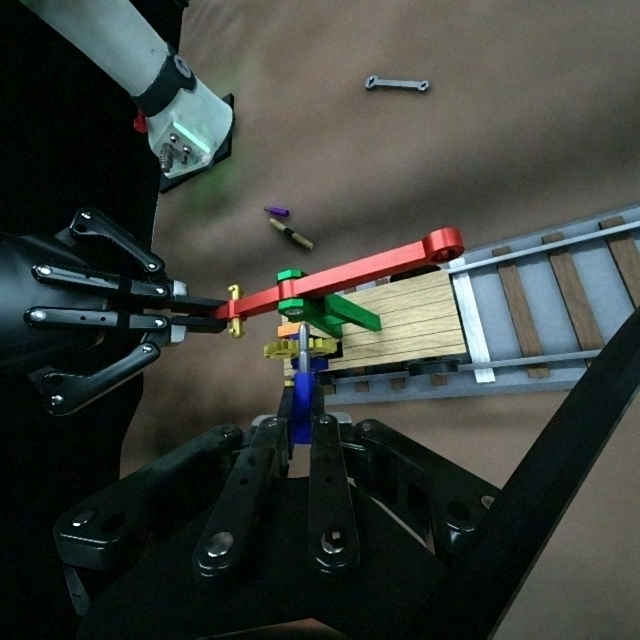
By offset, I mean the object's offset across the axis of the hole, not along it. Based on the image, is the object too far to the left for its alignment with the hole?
No
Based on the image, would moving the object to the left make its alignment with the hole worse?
No
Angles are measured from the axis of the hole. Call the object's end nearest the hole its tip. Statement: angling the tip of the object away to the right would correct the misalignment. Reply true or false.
false
